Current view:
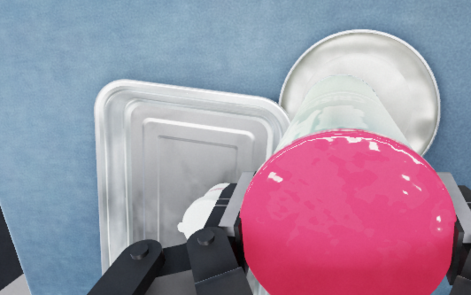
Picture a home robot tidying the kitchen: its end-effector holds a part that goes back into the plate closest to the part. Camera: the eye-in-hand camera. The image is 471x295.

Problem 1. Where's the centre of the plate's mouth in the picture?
(357, 113)

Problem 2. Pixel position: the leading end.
(340, 114)

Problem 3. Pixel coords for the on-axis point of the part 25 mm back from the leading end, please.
(340, 120)

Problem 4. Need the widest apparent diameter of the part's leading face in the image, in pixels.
81

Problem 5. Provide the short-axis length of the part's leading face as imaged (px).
78

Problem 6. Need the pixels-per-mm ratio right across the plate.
1.2

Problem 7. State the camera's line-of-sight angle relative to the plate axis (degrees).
12

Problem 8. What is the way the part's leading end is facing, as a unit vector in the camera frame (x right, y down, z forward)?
[0.11, -0.26, 0.96]

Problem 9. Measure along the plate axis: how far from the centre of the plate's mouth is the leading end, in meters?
Can't tell exactly from nearly end-on: probably 0.0000 to 0.0140 m. A look from the side would settle it.

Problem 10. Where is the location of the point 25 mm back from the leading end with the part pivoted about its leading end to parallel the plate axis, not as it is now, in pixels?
(340, 120)

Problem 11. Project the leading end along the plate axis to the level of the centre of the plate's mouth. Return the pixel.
(340, 114)

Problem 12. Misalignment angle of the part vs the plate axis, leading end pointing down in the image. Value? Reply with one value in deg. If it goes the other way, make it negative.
0

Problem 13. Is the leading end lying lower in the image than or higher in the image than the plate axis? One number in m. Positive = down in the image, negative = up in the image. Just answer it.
0.0007

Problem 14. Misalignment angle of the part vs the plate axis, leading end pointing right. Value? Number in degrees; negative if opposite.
0
